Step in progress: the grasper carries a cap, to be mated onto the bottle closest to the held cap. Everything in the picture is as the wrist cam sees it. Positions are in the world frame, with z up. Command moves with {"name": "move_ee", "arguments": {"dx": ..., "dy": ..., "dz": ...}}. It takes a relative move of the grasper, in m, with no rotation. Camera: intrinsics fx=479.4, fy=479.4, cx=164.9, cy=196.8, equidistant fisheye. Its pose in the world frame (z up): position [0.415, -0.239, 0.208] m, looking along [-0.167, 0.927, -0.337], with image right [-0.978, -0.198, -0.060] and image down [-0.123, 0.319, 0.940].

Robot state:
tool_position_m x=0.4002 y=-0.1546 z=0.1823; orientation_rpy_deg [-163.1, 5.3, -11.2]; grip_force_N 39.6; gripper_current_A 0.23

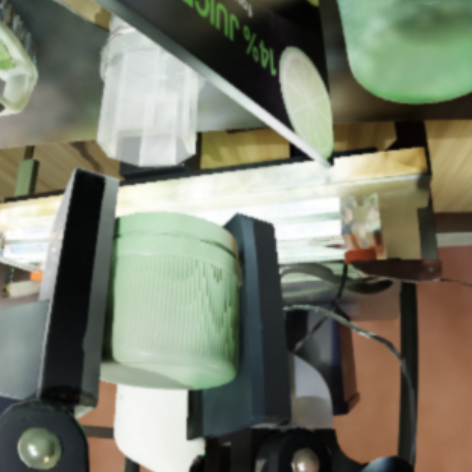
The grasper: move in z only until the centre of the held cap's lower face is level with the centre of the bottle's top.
{"name": "move_ee", "arguments": {"dx": 0.0000, "dy": 0.0000, "dz": -0.0232}}
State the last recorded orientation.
[-163.1, 5.3, -11.2]
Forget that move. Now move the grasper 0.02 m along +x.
{"name": "move_ee", "arguments": {"dx": 0.0200, "dy": 0.0000, "dz": 0.0000}}
